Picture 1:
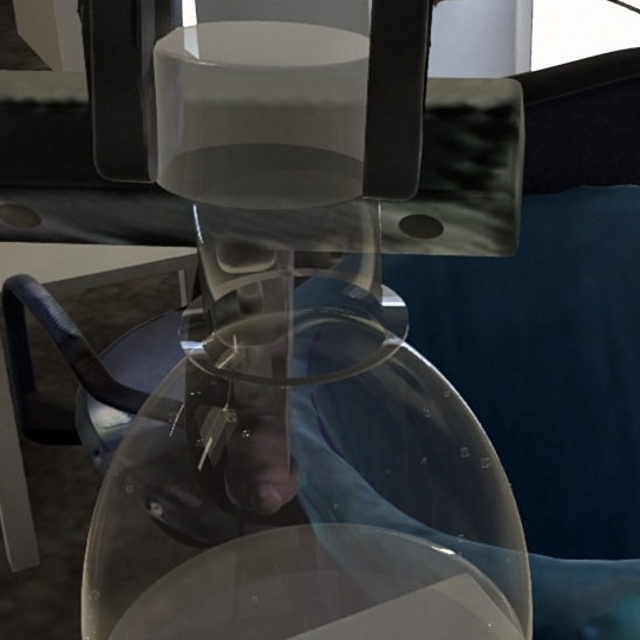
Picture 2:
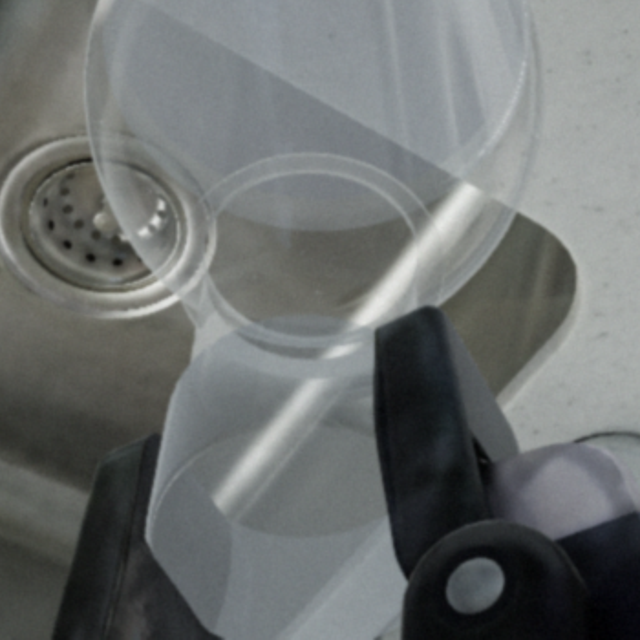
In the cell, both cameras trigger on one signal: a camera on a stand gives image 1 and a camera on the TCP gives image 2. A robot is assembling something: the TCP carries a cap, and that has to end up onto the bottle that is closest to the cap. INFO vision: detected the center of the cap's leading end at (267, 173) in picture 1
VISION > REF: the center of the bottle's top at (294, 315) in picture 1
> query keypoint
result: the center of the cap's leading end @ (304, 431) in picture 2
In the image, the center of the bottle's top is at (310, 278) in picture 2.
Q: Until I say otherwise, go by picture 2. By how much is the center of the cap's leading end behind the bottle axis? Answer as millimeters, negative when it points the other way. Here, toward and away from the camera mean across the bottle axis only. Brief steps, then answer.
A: Picture 2: leading end at (304, 431), bottle at (310, 278)
Picture 1: leading end at (267, 173), bottle at (294, 315)
Let g be the gap along the axis, d the offset away from picture 2's camera, and s the offset to the right in picture 2
s ≈ -0.1 mm
In picture 2 it looks 16.6 mm out along the axis: 0.58 g + 0.81 d = 16.6
In picture 1 it looks 19.2 mm out along the axis: 0.88 g - 0.36 d - 0.29 s = 19.2
Solving: g = 23.3 mm, d = 3.8 mm
Answer: 3.8

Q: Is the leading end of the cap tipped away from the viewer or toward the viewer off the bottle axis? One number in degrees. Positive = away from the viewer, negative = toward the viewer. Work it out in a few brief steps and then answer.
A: If it were straight, the cap would be seen about 43° from end-on
It's seen about 37° from end-on
Its back end leans 43 - 37 = 6° toward the viewer, so its leading end points away from the viewer
Answer: 6

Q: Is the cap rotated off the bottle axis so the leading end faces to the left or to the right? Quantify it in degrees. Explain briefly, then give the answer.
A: Leading end at (304, 431)
10 mm back along its center line: (302, 492)
If it were straight, that would be at (301, 499)
The difference has a component of 0.8 px to the right
At about 9.92 px/mm, that's 0.8 / 9.92 = 0.1 mm
Its back end leans asin(0.1 / 10) = 1° that way, so its leading end points to the left
Answer: 1° left
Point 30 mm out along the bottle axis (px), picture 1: (282, 117)
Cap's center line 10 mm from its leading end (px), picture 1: (267, 100)
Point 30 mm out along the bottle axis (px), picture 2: (304, 449)
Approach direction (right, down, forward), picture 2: [-0.03, -0.53, 0.85]
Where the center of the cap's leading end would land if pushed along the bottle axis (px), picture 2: (309, 302)
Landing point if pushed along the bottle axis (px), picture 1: (277, 325)
